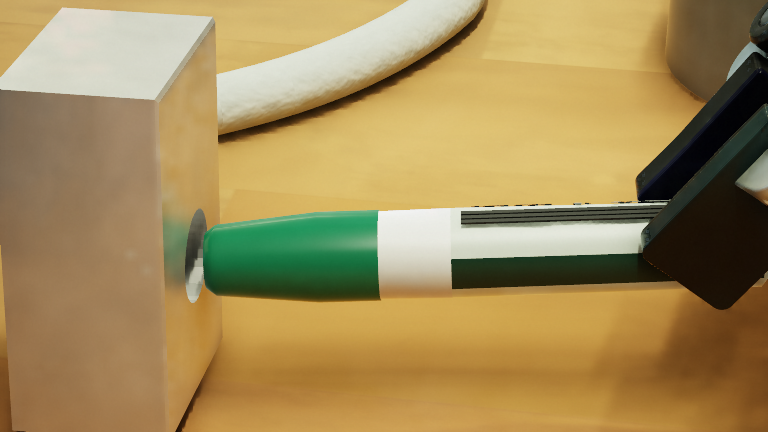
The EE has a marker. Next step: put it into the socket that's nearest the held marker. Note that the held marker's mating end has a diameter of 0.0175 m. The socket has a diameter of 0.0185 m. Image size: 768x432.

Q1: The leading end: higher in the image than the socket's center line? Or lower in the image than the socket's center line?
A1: Lower

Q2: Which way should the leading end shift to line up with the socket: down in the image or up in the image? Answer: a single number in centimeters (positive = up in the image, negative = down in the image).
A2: +0.08

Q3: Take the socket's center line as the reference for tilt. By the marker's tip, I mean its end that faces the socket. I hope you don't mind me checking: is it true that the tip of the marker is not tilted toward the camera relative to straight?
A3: No

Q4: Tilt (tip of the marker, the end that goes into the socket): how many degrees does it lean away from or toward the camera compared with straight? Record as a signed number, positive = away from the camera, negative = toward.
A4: -6°

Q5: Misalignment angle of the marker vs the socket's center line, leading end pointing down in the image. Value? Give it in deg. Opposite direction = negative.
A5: +6

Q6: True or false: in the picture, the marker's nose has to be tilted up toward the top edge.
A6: True

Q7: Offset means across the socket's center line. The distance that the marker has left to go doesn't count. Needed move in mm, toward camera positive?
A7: 1.6 mm

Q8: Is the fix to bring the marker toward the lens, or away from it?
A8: Toward the lens, 1.6 mm.
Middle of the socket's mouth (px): [196, 255]
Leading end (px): [206, 260]
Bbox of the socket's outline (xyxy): [184, 208, 207, 302]
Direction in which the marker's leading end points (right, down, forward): [-1.00, 0.02, 0.05]
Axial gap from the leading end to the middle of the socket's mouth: 0.17 cm
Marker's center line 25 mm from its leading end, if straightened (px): [331, 270]
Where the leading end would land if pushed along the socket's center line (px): [197, 259]
